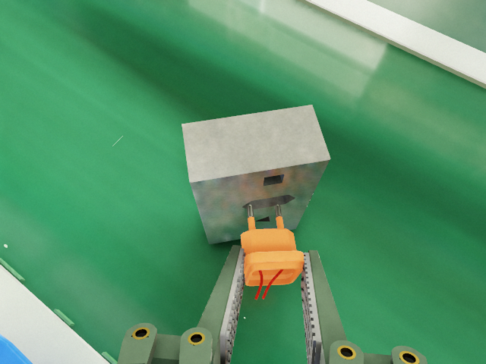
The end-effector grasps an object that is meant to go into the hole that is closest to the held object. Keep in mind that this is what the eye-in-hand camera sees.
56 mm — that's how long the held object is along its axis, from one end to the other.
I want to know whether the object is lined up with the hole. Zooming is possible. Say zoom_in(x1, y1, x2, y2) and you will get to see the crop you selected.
zoom_in(140, 170, 330, 360)
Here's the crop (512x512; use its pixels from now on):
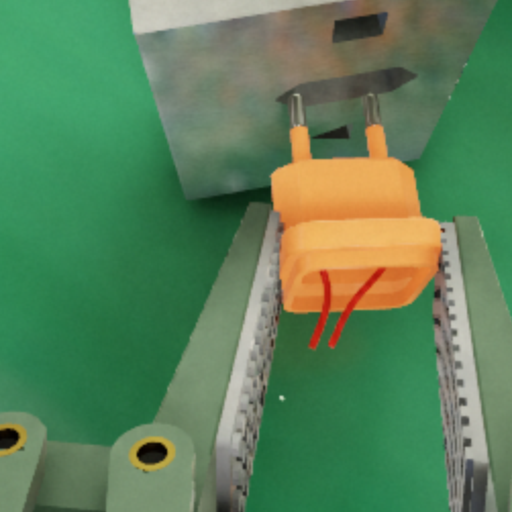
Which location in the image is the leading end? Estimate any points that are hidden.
[332, 95]
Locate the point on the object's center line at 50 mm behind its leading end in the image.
[360, 308]
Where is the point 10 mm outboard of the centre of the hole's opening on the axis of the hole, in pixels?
[356, 127]
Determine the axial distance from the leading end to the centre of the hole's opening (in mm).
2.3 mm
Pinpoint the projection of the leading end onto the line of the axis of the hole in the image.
[349, 96]
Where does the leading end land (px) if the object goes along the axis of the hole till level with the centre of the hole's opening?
[330, 86]
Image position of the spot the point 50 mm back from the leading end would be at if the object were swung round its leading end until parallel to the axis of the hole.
[382, 312]
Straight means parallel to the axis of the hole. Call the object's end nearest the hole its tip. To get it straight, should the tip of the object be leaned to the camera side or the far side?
Lean it 8.7° to the camera side.
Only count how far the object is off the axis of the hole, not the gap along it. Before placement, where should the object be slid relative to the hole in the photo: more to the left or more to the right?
It should be slid more to the right.
